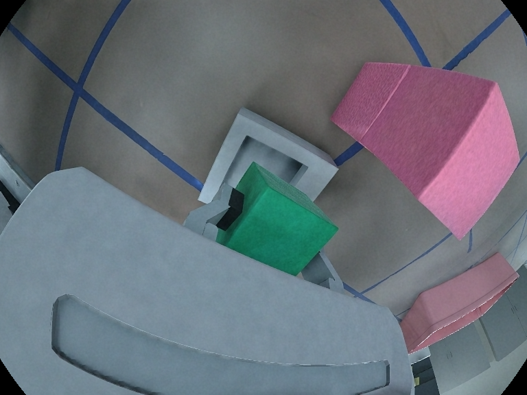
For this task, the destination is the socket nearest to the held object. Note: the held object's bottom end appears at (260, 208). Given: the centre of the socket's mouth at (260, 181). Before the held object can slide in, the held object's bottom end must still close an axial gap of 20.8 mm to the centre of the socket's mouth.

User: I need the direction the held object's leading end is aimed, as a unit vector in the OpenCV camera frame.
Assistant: [-0.15, -0.37, 0.92]
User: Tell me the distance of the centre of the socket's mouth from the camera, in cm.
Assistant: 16.3 cm
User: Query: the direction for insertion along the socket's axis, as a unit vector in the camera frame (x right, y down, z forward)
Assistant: [0.00, -0.56, 0.83]
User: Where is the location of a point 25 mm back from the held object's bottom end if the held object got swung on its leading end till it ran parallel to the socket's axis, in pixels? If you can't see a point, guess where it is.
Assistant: (260, 232)
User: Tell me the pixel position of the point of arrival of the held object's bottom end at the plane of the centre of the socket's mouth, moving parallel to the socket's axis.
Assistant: (260, 192)
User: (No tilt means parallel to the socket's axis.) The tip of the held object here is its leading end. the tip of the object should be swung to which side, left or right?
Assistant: right
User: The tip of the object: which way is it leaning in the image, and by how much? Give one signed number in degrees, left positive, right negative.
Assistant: 7.9°
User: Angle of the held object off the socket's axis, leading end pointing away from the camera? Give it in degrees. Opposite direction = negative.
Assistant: 12.3
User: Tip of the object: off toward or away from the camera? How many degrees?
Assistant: Away, 12.3°
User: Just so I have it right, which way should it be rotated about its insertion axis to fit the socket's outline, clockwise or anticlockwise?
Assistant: Anticlockwise
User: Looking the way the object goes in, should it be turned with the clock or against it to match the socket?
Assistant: Against it
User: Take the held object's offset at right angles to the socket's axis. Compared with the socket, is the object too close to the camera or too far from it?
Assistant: Too far
